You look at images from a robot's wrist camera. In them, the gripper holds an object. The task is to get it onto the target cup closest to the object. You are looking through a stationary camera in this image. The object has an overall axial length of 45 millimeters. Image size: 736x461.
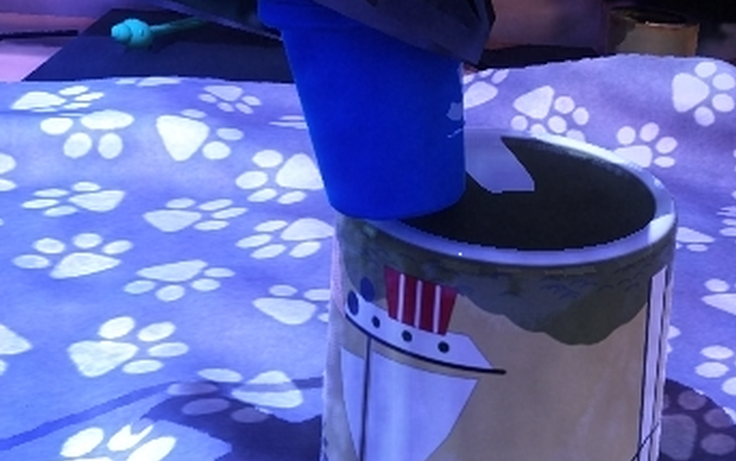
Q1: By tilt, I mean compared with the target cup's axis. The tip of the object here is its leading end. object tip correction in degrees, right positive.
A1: -8
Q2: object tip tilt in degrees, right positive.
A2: 8
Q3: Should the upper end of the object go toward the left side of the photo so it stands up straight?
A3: No
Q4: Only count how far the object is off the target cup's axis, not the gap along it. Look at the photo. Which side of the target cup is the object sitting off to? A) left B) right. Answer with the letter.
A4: A
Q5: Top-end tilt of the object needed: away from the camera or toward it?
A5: The top end needs tilting 3° toward the camera.
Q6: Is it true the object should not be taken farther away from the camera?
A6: No
